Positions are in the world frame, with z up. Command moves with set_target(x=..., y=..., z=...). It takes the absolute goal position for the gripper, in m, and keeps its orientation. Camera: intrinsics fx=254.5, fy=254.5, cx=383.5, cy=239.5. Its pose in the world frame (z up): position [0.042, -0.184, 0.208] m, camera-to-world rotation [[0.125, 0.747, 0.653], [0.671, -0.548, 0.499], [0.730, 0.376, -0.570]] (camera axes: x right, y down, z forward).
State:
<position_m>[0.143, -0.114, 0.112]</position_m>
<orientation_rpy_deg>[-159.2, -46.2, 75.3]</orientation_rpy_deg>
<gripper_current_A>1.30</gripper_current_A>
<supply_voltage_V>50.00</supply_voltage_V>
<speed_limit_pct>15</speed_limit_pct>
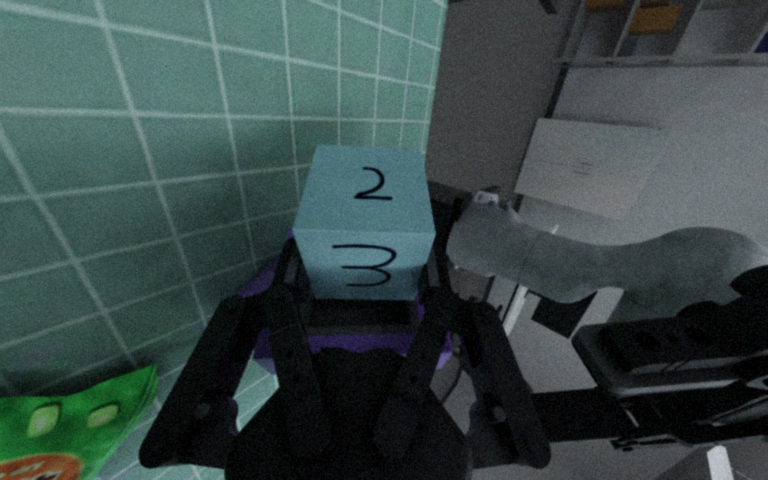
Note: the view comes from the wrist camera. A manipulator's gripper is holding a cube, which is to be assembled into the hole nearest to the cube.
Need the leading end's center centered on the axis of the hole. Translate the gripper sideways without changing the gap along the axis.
set_target(x=0.144, y=-0.128, z=0.118)
